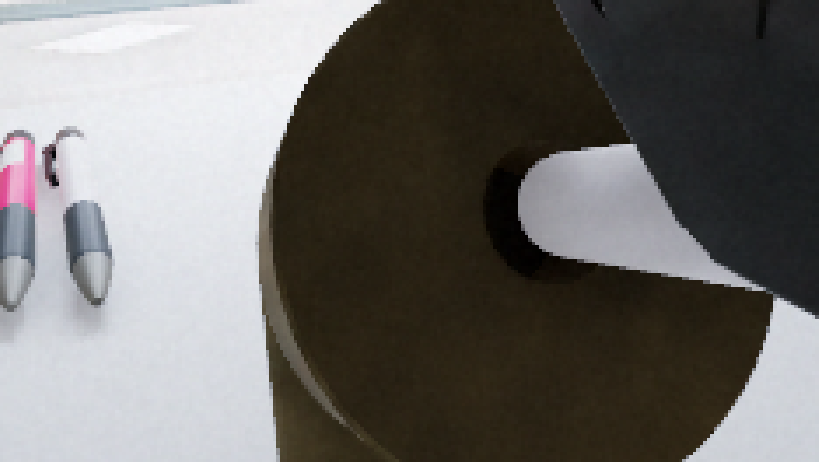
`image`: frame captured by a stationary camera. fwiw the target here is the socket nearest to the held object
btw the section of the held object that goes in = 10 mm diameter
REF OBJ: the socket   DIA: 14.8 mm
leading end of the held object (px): (563, 204)
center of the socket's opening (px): (552, 209)
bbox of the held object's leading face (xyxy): [516, 153, 609, 256]
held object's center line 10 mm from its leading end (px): (611, 204)
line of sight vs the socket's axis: 24°
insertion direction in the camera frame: [-0.31, 0.27, 0.91]
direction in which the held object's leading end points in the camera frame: [-0.32, 0.14, 0.94]
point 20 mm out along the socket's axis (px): (651, 177)
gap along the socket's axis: 3.1 mm
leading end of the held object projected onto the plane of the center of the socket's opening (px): (551, 208)
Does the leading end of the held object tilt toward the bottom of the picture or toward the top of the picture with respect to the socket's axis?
up
